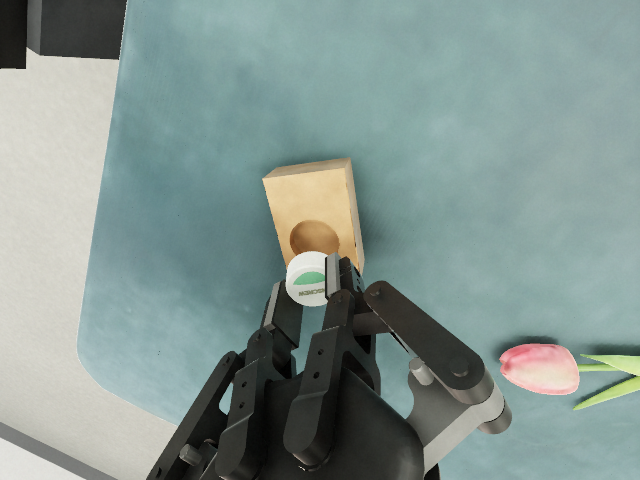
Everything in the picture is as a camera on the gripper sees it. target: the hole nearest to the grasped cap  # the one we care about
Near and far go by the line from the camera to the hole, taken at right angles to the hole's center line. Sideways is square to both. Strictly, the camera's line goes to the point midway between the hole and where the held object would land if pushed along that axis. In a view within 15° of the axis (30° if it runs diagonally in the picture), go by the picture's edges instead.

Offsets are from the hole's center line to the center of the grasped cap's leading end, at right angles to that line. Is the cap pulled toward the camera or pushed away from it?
pushed
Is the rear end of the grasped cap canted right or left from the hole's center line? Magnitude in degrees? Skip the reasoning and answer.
right, 13 degrees
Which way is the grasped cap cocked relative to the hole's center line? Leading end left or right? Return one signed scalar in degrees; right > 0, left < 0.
-13
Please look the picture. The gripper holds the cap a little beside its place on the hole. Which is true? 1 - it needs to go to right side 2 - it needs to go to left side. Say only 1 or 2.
2
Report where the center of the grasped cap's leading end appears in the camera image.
(313, 272)
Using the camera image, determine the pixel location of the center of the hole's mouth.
(314, 243)
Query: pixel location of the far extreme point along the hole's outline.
(305, 262)
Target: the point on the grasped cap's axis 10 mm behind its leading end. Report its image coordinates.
(312, 283)
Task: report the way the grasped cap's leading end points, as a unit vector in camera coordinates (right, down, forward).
[0.00, -0.53, 0.85]
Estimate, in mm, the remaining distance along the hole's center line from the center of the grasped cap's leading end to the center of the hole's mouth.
19.9 mm
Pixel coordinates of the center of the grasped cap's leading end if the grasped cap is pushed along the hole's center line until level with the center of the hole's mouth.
(319, 256)
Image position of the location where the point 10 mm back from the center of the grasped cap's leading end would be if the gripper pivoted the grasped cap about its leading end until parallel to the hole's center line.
(309, 281)
